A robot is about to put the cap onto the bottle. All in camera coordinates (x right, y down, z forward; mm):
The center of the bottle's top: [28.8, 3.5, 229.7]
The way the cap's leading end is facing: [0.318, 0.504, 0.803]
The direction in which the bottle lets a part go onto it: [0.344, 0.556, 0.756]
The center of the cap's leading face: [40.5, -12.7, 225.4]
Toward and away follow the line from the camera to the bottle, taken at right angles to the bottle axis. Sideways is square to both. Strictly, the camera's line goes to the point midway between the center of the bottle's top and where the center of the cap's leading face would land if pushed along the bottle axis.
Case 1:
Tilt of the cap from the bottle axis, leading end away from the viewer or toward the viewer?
away
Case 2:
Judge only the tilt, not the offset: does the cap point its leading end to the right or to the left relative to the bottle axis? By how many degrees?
left, 1 degree
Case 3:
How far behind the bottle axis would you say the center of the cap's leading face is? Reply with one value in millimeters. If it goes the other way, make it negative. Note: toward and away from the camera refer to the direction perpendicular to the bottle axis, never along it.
+7.0
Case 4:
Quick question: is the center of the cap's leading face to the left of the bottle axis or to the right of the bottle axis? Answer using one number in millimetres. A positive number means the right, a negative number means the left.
+17.3
